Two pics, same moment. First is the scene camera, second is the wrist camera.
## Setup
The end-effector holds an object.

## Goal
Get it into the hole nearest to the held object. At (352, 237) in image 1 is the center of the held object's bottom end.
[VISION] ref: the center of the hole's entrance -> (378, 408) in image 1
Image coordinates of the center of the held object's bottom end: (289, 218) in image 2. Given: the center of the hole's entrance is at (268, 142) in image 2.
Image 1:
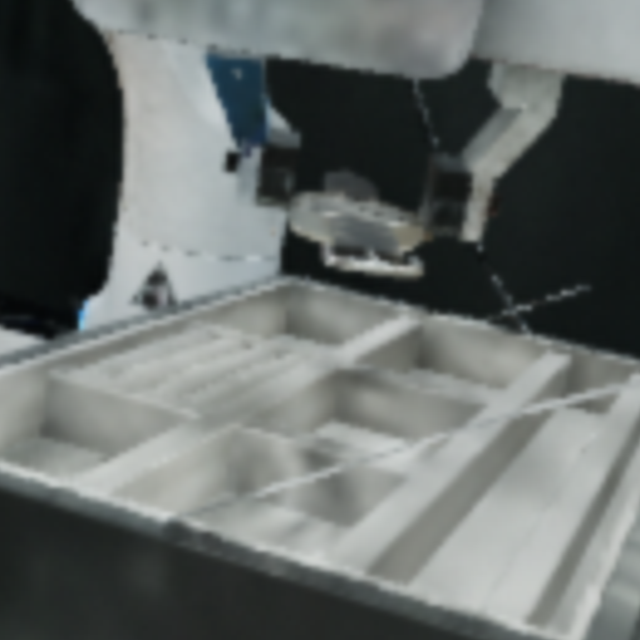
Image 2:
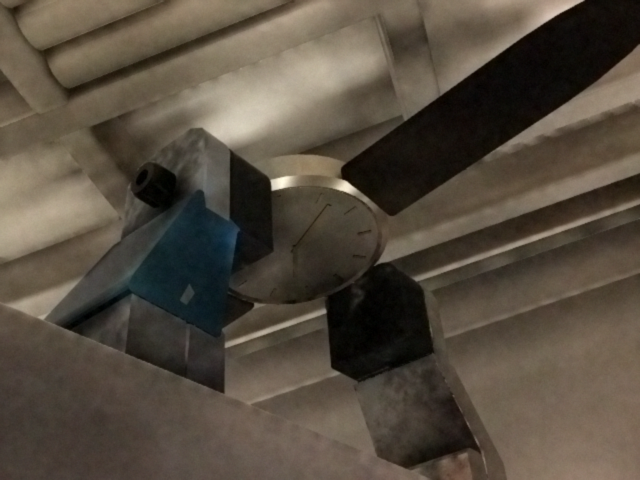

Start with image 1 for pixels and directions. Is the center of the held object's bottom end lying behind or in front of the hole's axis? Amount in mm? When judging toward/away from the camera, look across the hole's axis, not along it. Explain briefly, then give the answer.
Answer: Image 1: leading end at (352, 237), hole at (378, 408)
Image 2: leading end at (289, 218), hole at (268, 142)
Let g be the gap along the axis, d the offset away from image 1's camera, and s the offset to the right in image 1
s ≈ -14.4 mm
In image 1 it looks 41.7 mm out along the axis: 0.96 g + 0.27 d + 0.01 s = 41.7
In image 2 it looks 0.7 mm across the axis (right is positive): 0.89 d + 0.45 s = 0.7
Solving: g = 41.3 mm, d = 8.1 mm
Answer: 8.1 mm behind

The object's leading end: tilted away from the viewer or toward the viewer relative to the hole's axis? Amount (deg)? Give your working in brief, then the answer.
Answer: If it were straight, the object would be seen about 82° from end-on
It's seen about 80° from end-on
Its tail end leans 82 - 80 = 2° toward the viewer, so its leading end points away from the viewer
Answer: 2° away
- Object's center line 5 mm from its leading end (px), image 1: (356, 218)
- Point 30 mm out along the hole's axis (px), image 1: (399, 295)
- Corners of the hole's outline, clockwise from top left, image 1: (247, 414), (342, 364), (490, 402), (423, 463)
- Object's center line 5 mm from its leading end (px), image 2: (292, 238)
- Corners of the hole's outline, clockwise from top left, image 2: (90, 127), (382, 14), (421, 155), (178, 244)
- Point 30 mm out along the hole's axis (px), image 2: (288, 233)
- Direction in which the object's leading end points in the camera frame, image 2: [-0.17, -0.74, 0.65]
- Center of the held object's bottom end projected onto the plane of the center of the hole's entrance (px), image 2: (259, 86)
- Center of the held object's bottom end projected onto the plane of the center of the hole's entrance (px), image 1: (325, 390)
